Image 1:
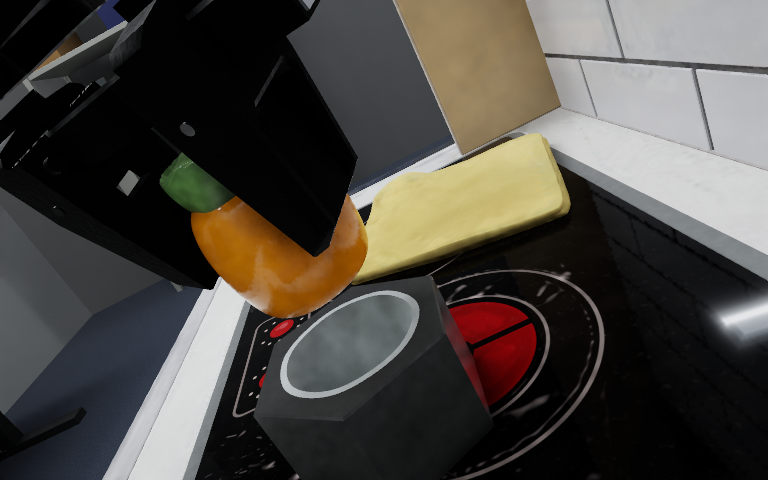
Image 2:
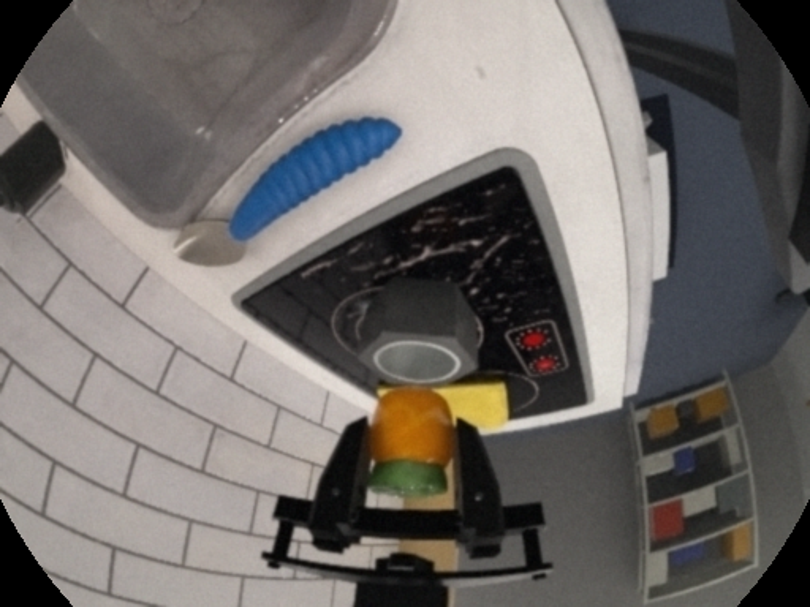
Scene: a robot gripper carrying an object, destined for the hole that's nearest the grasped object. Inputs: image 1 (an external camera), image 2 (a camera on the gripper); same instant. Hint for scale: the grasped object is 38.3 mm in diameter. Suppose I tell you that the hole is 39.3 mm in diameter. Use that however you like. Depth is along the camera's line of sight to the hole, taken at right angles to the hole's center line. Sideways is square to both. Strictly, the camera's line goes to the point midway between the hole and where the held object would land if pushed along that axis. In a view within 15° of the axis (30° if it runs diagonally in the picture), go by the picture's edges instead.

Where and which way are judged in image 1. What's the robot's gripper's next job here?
Swing the object's back end 5° to the right and 2° away from the viewer, pivoting on its leading end. Shift the object 2.0 mm to the left and 2.2 mm toward the viewer. Then slide it straight in.
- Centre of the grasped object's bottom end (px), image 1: (321, 281)
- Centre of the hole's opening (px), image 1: (347, 339)
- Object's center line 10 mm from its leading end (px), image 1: (300, 253)
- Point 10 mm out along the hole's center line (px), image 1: (330, 311)
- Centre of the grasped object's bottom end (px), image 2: (414, 399)
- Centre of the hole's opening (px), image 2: (416, 364)
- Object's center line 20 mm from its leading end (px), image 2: (412, 437)
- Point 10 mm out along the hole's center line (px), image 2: (415, 381)
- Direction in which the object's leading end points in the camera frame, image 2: [0.07, -0.71, 0.70]
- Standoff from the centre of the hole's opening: 17.9 mm
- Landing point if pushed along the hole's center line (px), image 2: (417, 366)
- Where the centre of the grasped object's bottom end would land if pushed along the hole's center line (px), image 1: (352, 332)
